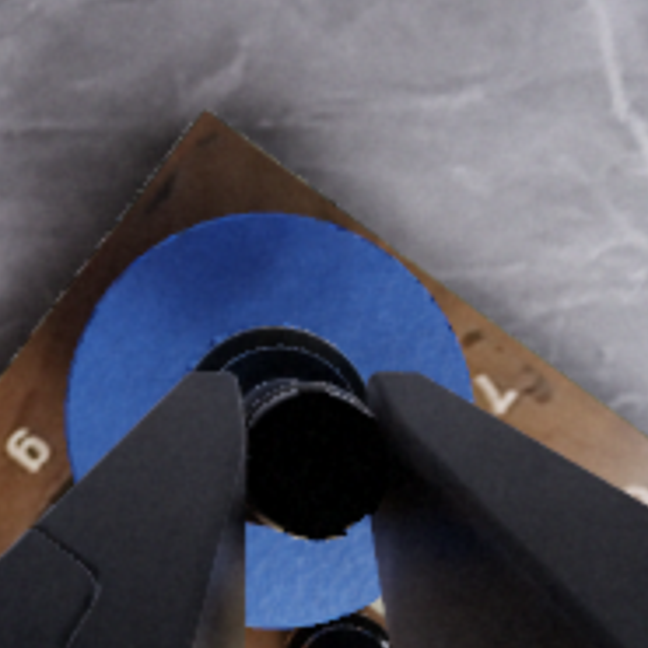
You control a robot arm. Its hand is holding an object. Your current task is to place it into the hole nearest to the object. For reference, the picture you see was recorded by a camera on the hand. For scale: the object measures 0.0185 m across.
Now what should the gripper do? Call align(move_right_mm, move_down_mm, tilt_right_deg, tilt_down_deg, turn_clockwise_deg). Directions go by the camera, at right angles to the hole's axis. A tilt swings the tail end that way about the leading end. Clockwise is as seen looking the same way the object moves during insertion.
align(2.3, 1.9, 0, 0, 0)
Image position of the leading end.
(273, 423)
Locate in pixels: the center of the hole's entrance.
(269, 417)
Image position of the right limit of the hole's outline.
(364, 417)
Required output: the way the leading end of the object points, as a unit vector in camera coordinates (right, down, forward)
[0.04, 0.11, 0.99]
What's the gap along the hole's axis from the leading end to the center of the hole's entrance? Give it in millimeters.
Hard to tell from nearly end-on: probably 11 to 27 mm. A look from the side would settle it.
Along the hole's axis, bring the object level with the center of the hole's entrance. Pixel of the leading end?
(248, 400)
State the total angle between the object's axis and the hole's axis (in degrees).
0°
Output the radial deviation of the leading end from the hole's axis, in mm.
3.0 mm
